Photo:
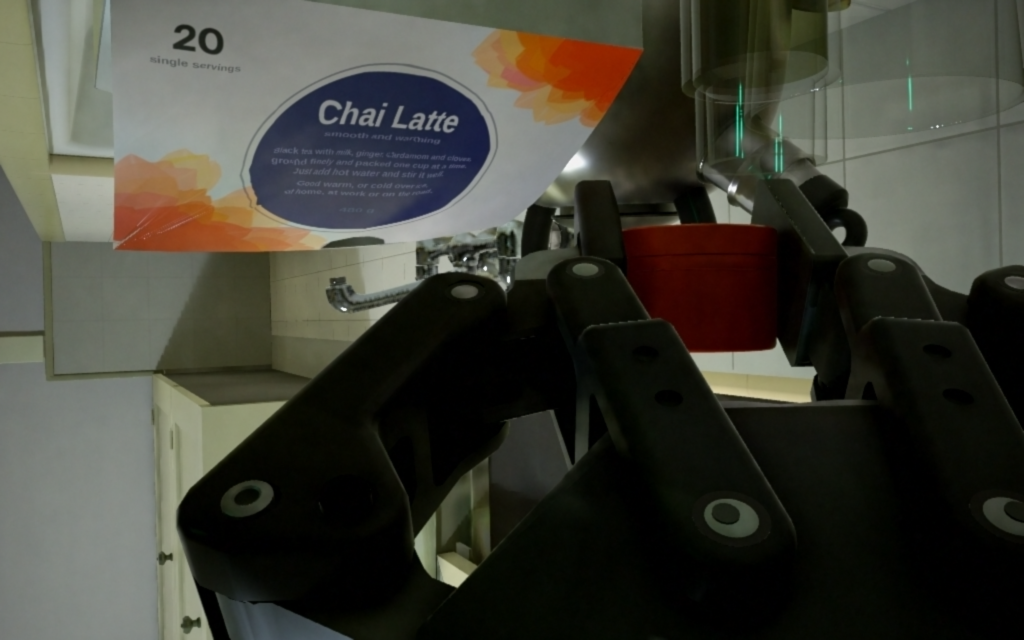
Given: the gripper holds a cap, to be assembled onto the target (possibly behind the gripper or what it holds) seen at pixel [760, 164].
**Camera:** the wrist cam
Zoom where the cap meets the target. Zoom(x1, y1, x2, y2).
zoom(460, 0, 910, 450)
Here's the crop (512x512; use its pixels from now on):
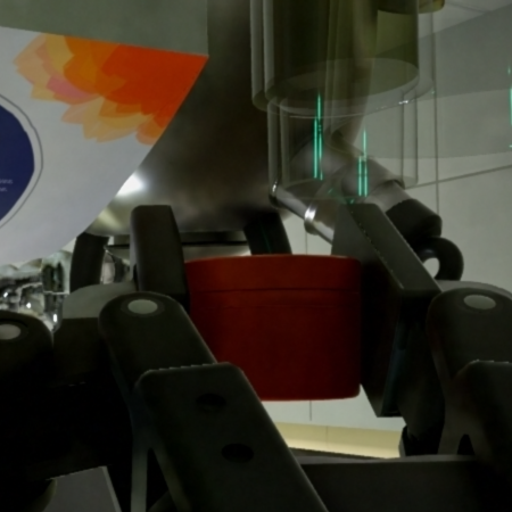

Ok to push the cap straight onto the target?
Not yet. Move the cap 13.7 mm right and 17.2 mm away from the camera. Then push it straight on.

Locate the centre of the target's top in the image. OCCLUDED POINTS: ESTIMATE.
x=342, y=187

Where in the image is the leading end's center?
x=262, y=264

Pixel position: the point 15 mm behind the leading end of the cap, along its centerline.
x=263, y=352

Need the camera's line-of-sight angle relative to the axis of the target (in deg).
81

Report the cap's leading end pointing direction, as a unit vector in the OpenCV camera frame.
[-0.01, -1.00, -0.01]

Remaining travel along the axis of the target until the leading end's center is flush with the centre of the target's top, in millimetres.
14.9 mm

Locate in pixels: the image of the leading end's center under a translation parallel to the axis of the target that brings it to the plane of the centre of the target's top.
x=261, y=175

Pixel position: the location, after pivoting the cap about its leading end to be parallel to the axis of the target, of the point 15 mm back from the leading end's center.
x=263, y=352
